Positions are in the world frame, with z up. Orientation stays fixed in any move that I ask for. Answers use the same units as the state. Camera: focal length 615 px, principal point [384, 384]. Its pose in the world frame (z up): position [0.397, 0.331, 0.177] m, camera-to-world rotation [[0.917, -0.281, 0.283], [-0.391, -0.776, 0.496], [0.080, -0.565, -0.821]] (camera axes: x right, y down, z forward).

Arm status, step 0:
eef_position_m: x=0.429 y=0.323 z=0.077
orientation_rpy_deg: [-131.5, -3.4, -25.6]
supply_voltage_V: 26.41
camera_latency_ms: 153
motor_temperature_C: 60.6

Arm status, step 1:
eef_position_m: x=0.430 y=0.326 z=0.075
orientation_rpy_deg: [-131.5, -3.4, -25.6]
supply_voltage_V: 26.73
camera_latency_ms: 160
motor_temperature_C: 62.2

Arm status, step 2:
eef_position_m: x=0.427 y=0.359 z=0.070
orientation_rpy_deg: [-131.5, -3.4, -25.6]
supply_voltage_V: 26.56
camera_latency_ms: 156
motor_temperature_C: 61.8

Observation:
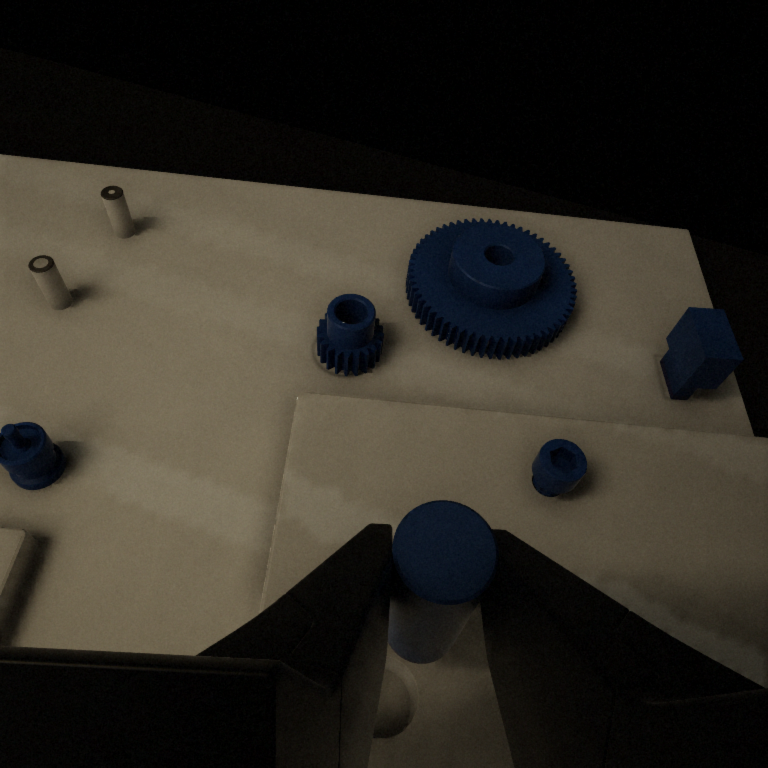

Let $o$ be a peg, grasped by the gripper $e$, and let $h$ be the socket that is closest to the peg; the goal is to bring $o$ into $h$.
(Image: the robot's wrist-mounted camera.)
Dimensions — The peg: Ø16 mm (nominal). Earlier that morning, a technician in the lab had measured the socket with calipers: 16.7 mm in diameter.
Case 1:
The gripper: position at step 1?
x=0.430 y=0.326 z=0.075

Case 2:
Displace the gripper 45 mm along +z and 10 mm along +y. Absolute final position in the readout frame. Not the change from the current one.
x=0.427 y=0.369 z=0.115
